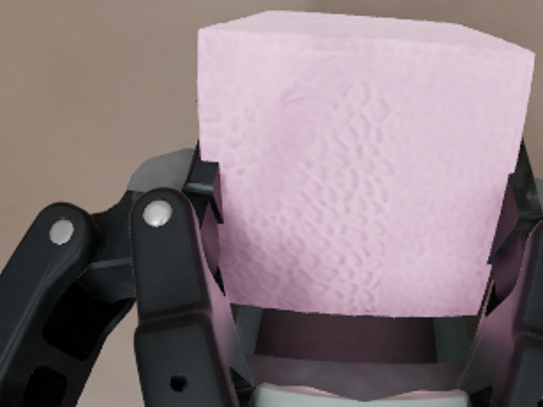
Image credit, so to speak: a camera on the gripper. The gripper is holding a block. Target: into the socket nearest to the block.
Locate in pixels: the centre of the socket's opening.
x=355, y=266
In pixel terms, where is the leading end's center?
x=348, y=242
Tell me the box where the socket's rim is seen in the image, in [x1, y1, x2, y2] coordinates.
[229, 186, 472, 363]
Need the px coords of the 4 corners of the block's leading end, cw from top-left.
x=264, y=186, x=436, y=197, x=478, y=317, x=213, y=303
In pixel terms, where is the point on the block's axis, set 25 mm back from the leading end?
x=354, y=161
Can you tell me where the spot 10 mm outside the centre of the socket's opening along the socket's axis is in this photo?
x=357, y=245
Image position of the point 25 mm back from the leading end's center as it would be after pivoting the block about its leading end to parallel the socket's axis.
x=355, y=176
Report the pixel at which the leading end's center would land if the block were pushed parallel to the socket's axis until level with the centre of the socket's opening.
x=346, y=261
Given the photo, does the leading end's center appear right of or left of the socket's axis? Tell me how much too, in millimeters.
2.6 mm left
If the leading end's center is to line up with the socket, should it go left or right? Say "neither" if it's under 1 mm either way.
right
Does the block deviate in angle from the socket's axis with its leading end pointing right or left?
right
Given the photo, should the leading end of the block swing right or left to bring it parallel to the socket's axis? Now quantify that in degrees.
2° left
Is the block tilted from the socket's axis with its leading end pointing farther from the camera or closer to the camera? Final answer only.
closer
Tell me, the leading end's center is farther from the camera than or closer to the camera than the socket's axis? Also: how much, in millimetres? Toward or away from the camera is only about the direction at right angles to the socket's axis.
1.4 mm farther
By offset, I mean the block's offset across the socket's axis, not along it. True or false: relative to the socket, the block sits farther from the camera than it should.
True
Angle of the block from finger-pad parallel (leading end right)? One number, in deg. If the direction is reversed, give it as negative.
0
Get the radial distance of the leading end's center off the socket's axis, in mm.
3.0
